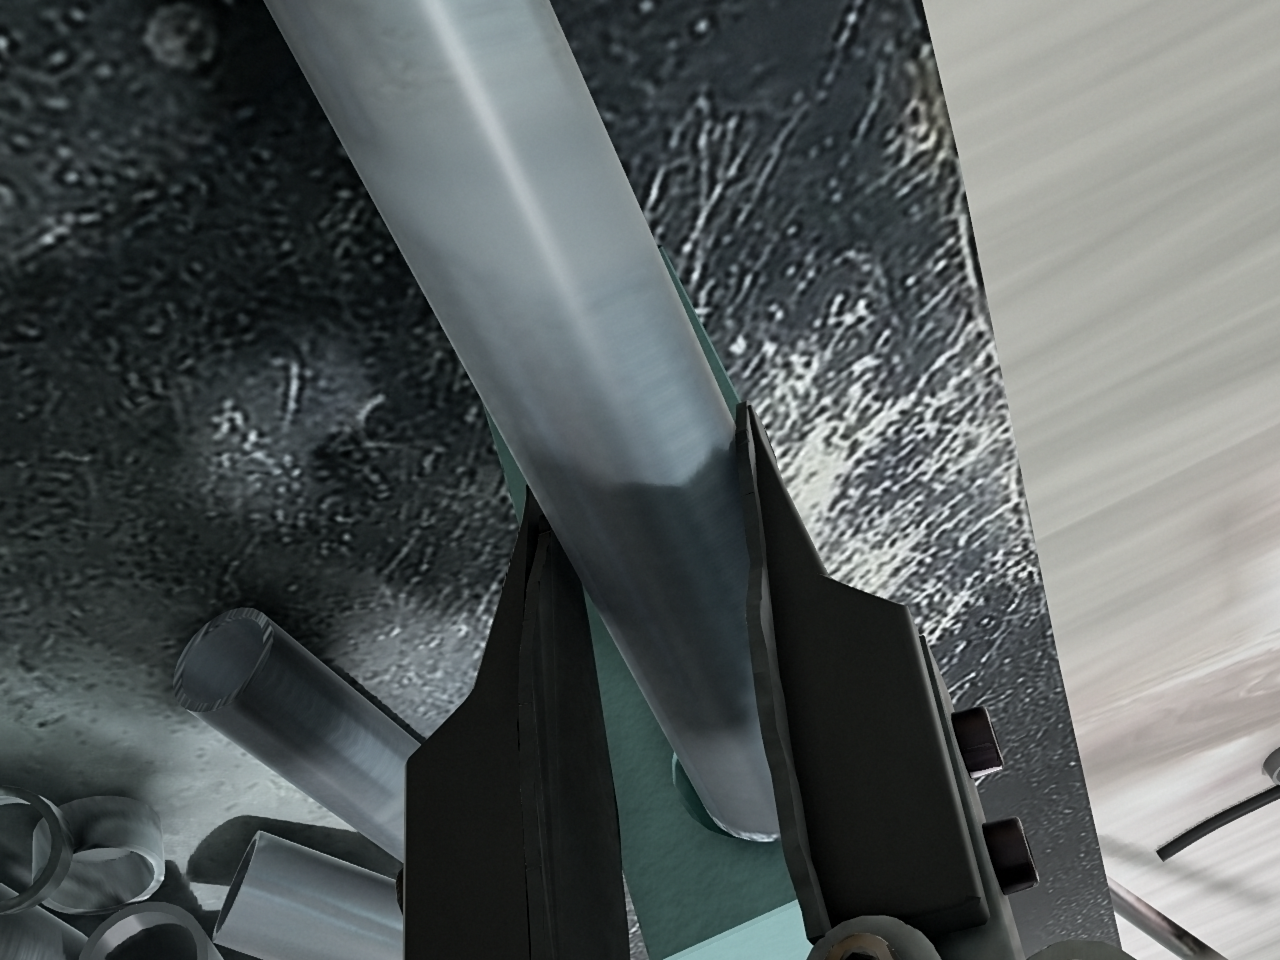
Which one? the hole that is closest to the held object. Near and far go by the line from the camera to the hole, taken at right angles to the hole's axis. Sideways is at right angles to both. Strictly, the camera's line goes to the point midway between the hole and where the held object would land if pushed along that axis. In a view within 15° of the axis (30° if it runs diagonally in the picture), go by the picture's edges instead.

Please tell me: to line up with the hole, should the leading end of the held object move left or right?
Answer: Left
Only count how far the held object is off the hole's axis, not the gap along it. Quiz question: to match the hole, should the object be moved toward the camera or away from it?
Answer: Away from it
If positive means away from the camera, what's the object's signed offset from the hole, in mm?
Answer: -5.6 mm
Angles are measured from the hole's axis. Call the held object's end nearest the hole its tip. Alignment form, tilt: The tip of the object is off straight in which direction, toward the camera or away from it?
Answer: The tip is off straight by 15° toward the camera.
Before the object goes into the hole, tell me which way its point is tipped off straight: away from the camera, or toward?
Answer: Toward
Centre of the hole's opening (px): [758, 754]
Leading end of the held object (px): [787, 768]
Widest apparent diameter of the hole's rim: 182 px
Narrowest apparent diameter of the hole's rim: 156 px
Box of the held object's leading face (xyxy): [702, 701, 874, 841]
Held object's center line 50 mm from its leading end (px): [620, 429]
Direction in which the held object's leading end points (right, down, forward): [0.38, 0.77, 0.51]
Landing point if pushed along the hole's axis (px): [793, 780]
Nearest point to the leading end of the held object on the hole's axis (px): [751, 742]
